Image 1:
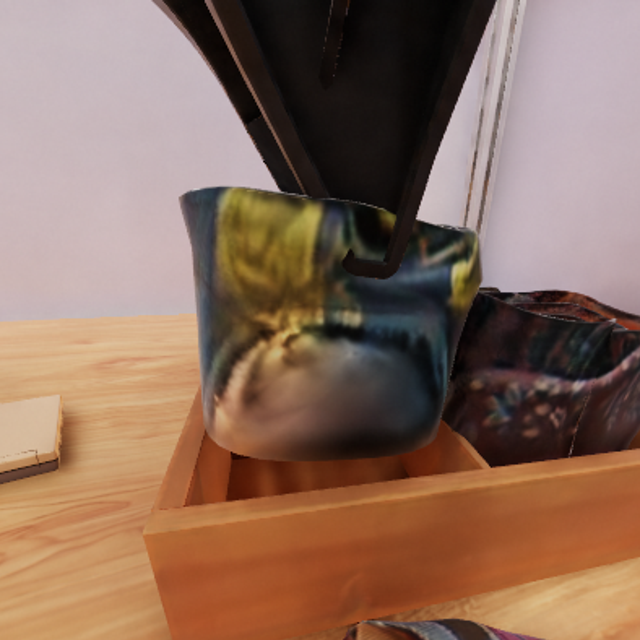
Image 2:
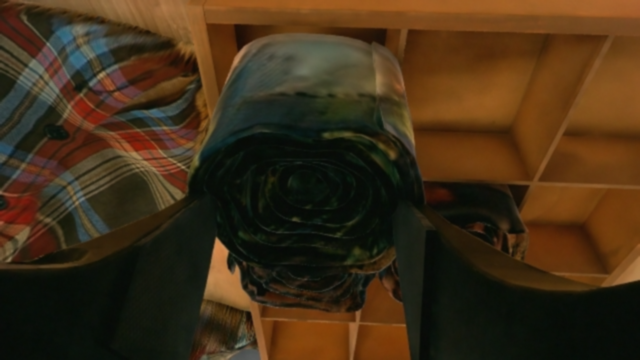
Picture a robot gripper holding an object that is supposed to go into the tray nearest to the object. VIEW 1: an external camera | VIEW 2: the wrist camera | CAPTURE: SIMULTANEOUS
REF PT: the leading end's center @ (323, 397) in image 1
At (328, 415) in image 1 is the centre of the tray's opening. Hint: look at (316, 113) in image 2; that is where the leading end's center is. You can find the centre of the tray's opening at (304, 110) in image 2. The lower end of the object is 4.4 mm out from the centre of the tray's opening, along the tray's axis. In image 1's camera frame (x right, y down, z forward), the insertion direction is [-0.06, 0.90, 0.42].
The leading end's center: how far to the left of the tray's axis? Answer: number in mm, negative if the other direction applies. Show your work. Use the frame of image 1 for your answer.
Leading end at (323, 397), tray at (328, 415)
Gap along the axis ≈ 4.4 mm
Pushed straight in, it lands at (323, 407)
Its miss has a component of 5.3 px to the left
Scale that way ≈ 2.72 px/mm
Offset = 5.3 / 2.72 = 1.9 mm
=> 1.9

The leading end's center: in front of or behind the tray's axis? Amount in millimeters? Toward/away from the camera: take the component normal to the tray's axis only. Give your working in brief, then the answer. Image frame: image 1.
Image 1: leading end at (323, 397), tray at (328, 415)
Image 2: leading end at (316, 113), tray at (304, 110)
Let g be the gap along the axis, d the offset away from image 1's camera, and s the offset to the right in image 1
s ≈ -2.0 mm
In image 1 it looks 6.6 mm out along the axis: 0.87 g + 0.49 d = 6.6
In image 2 it looks 5.6 mm across the axis (right is positive): 1.0 d - 0.02 s = 5.6
Solving: g = 4.5 mm, d = 5.6 mm
=> behind, 5.6 mm
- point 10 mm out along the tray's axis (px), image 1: (329, 390)
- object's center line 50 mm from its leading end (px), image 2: (309, 193)
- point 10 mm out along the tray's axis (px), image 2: (303, 121)
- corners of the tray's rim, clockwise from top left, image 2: (205, 21), (402, 27), (379, 176), (232, 170)
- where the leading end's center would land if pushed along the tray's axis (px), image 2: (316, 108)

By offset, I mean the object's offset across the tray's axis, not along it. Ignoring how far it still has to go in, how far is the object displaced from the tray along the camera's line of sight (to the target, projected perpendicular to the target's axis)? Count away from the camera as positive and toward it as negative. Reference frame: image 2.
-1.7 mm

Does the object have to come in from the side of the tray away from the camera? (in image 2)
No

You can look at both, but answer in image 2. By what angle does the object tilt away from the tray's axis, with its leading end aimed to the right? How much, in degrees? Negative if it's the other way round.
0
